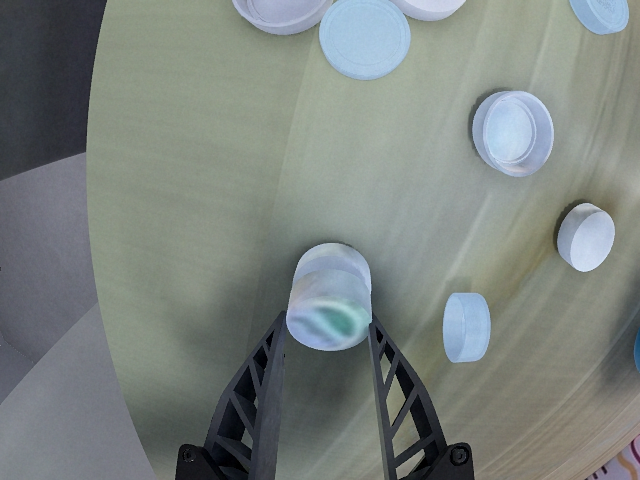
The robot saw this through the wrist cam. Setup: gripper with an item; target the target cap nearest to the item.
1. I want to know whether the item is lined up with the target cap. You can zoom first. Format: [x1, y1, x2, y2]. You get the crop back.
[250, 200, 410, 360]
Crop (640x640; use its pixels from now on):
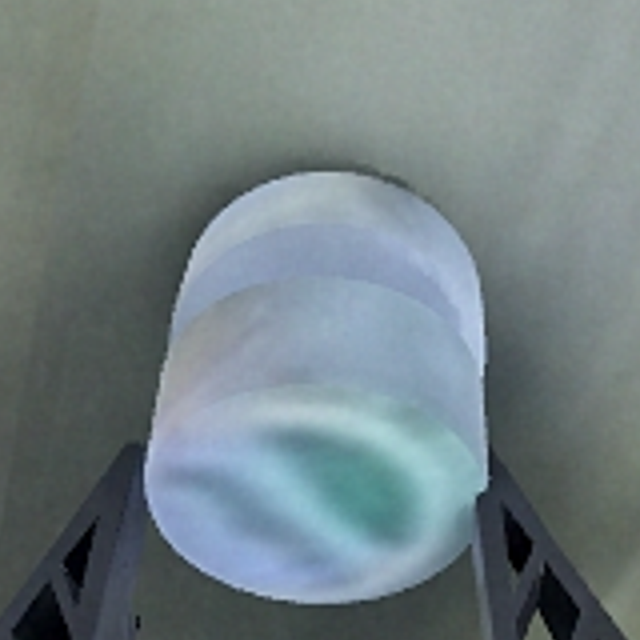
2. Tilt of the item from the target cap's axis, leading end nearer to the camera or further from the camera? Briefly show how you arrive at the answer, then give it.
Leading end at (321, 397)
10 mm back along its center line: (317, 470)
If it were straight, that would be at (314, 456)
The difference has a component of 14.4 px further from the camera
At about 8.19 px/mm, that's 14.4 / 8.19 = 1.8 mm
Its rear end leans asin(1.8 / 10) = 10° that way, so its leading end points nearer to the camera
Answer: Nearer
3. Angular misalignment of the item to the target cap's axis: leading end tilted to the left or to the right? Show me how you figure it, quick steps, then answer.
Leading end at (321, 397)
10 mm back along its center line: (317, 470)
If it were straight, that would be at (314, 456)
The difference has a component of 4.1 px to the right
At about 10.45 px/mm, that's 4.1 / 10.45 = 0.4 mm
Its rear end leans asin(0.4 / 10) = 2° that way, so its leading end points to the left
Answer: Left
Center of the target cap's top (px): (325, 365)
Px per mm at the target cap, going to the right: 9.4
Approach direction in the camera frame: [0.09, -0.40, 0.91]
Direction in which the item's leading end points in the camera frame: [0.06, -0.56, 0.83]
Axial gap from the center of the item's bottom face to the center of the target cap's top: 6.5 mm
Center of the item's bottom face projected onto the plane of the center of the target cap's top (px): (324, 363)
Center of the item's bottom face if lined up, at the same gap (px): (321, 400)
